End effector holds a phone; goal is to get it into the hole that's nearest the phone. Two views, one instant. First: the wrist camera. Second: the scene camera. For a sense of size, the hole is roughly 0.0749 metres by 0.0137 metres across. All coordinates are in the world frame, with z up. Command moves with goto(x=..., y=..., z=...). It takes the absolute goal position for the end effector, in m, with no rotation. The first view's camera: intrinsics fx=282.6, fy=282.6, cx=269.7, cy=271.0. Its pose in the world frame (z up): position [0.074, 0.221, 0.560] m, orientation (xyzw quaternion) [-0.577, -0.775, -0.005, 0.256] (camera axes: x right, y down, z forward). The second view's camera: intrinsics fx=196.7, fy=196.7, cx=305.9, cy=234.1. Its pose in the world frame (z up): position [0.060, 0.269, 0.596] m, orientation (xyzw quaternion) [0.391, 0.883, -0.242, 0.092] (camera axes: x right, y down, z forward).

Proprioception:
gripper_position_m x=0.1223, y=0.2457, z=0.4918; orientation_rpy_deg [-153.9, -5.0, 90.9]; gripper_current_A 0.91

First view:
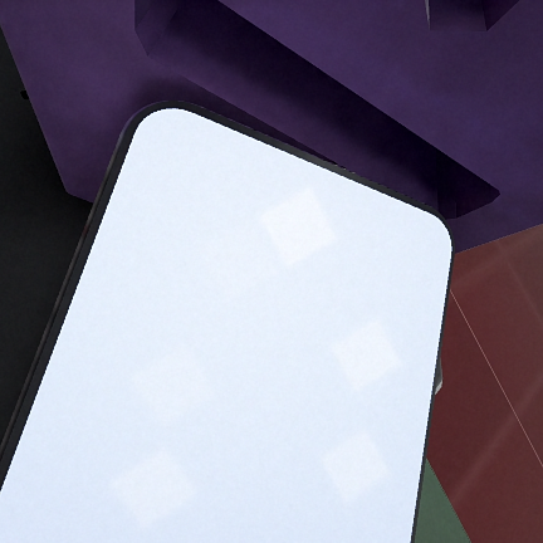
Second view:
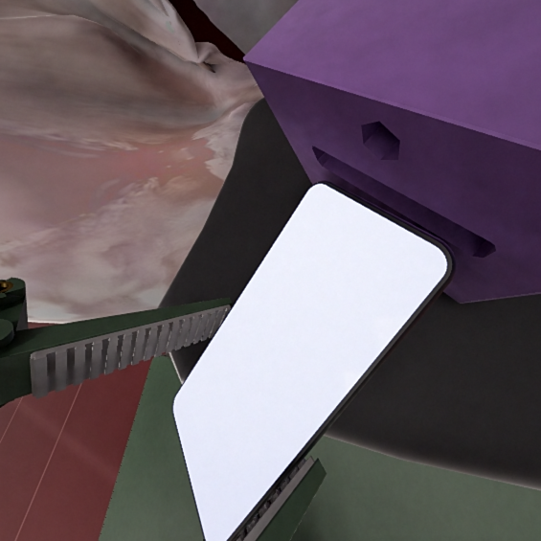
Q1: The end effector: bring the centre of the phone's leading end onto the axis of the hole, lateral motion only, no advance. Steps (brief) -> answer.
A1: Now at x=0.1223, y=0.2457, z=0.4918
Move by x=0.0000, y=-0.0002, z=0.0073
x: 0.1223 + 0.0000 = 0.1223
y: 0.2457 - 0.0002 = 0.2455
z: 0.4918 + 0.0073 = 0.4991
Final answer: goto(x=0.1223, y=0.2455, z=0.4991)
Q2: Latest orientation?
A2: [-153.9, -5.0, 90.9]
